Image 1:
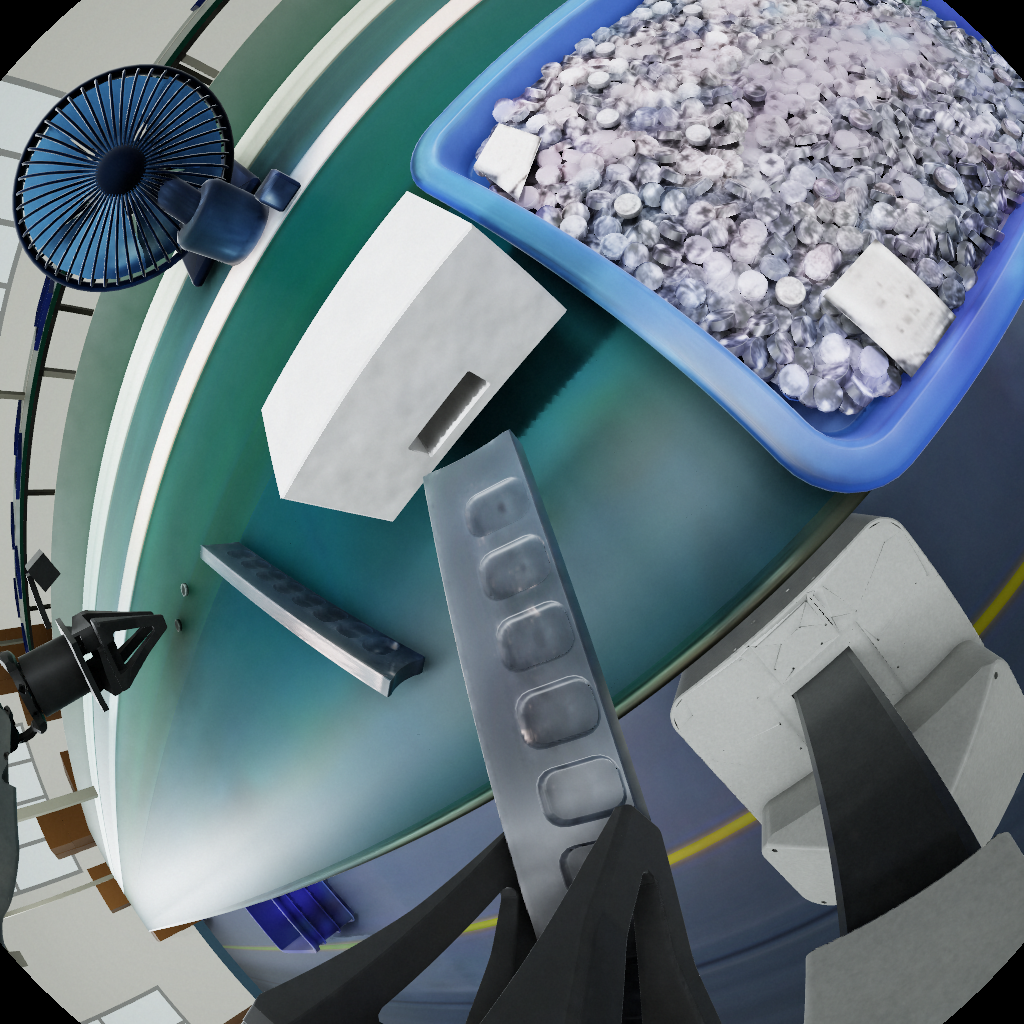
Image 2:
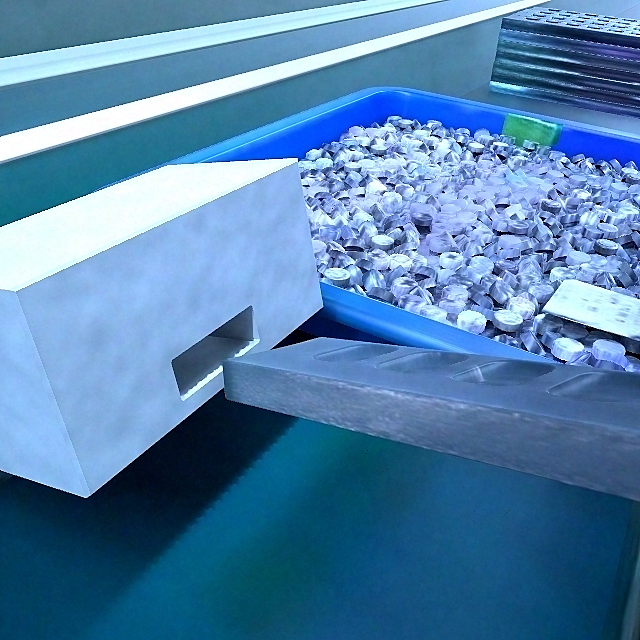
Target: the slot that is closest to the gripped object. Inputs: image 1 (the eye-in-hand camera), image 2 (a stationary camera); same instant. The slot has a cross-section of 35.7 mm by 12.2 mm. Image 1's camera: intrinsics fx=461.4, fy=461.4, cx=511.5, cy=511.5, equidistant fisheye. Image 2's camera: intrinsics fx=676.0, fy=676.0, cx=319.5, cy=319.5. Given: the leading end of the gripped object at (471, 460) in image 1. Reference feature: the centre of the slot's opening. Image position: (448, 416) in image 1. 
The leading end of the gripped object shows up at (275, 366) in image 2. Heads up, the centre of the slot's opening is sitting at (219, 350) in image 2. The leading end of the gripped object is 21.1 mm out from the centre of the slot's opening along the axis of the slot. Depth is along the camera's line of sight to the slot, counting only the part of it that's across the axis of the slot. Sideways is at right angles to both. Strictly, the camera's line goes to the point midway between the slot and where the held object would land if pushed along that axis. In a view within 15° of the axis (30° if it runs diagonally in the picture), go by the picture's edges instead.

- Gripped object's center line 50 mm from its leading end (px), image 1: (509, 598)
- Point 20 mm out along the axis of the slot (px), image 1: (473, 450)
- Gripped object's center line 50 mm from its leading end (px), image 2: (430, 392)
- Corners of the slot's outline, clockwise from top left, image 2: (170, 361), (251, 304), (260, 341), (182, 402)
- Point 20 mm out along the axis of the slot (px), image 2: (277, 358)
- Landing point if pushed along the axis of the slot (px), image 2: (213, 357)
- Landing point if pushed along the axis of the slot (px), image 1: (445, 422)
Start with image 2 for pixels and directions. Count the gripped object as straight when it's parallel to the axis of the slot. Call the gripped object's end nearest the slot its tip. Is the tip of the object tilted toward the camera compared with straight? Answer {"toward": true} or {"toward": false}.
{"toward": false}
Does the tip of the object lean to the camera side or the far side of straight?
It leans to the far side, by 15°.
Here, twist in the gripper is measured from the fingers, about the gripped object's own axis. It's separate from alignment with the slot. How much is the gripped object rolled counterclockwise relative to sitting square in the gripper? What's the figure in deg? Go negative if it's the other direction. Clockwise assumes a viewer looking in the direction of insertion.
-16
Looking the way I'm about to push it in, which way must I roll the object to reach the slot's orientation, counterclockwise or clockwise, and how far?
Counterclockwise, 15°.
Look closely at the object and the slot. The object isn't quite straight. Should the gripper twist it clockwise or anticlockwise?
anticlockwise
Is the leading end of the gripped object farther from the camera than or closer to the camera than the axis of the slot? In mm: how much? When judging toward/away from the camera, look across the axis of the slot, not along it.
Closer, 1.9 mm
